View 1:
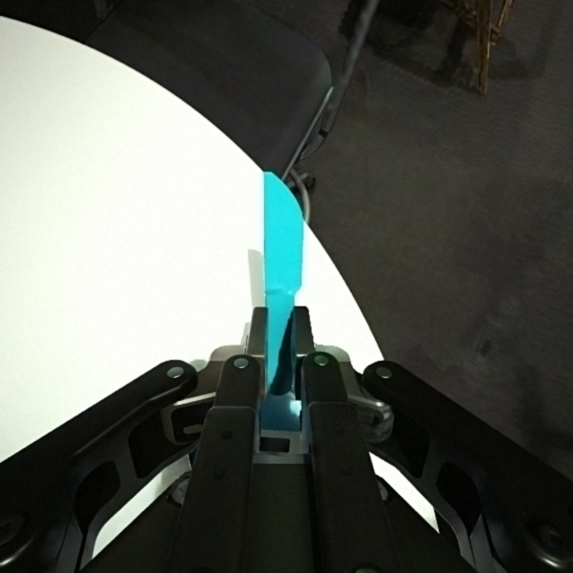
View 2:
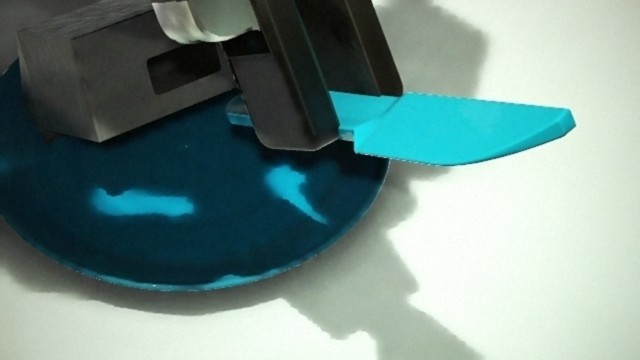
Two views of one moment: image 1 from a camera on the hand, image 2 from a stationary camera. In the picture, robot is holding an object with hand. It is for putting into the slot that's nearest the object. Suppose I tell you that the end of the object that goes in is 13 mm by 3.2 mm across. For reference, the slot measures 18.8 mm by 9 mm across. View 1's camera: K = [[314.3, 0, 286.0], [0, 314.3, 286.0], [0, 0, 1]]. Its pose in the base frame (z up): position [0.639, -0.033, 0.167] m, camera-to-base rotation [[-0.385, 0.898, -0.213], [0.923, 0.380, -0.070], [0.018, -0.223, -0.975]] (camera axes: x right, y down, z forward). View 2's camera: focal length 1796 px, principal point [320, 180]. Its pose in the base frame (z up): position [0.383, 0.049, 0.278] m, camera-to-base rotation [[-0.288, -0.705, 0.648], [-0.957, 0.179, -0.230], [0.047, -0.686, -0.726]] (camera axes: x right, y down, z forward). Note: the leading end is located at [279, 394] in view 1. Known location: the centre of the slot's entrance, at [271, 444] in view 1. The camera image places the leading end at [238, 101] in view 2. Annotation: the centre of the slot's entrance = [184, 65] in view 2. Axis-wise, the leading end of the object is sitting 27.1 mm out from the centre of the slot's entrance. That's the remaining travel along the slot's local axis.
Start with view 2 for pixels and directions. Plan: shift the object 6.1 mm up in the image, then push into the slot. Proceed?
No. Roll the object 11° clockwise, as seen from its back end. Then make that move, and slide it straight in.

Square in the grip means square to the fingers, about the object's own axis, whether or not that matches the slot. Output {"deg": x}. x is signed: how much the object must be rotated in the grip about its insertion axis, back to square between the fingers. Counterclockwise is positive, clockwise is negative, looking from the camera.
{"deg": -6}

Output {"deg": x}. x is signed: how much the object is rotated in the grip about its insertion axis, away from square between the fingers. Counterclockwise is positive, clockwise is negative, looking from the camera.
{"deg": 6}
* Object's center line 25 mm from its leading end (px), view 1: [279, 351]
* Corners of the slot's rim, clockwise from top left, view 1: [254, 436], [290, 438], [289, 452], [251, 450]
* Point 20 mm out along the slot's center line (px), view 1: [271, 412]
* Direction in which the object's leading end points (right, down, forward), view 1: [-0.01, 0.93, 0.36]
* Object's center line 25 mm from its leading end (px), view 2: [299, 109]
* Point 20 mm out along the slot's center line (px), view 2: [229, 72]
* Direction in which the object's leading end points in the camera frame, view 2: [-0.55, -0.10, 0.83]
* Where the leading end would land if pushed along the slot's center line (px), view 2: [177, 90]
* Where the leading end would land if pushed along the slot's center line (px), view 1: [279, 437]

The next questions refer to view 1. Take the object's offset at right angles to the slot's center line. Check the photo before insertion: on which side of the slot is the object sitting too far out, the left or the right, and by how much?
The right, 4.0 mm

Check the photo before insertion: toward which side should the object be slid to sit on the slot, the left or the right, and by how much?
The left, 4.0 mm
